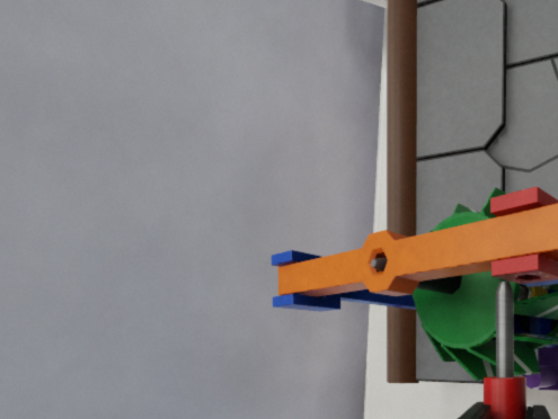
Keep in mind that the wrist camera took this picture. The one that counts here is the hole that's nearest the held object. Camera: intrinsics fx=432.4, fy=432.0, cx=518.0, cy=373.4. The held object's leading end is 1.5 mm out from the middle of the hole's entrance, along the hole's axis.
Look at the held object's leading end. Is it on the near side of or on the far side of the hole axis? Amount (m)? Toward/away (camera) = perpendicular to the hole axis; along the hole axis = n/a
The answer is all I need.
0.0011 m to the near side
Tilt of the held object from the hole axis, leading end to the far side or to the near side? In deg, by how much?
0°
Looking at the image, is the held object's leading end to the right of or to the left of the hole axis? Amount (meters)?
0.0080 m left
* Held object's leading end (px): [504, 281]
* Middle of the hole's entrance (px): [528, 277]
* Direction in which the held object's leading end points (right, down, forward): [-0.01, -1.00, -0.04]
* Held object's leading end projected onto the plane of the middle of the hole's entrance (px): [504, 277]
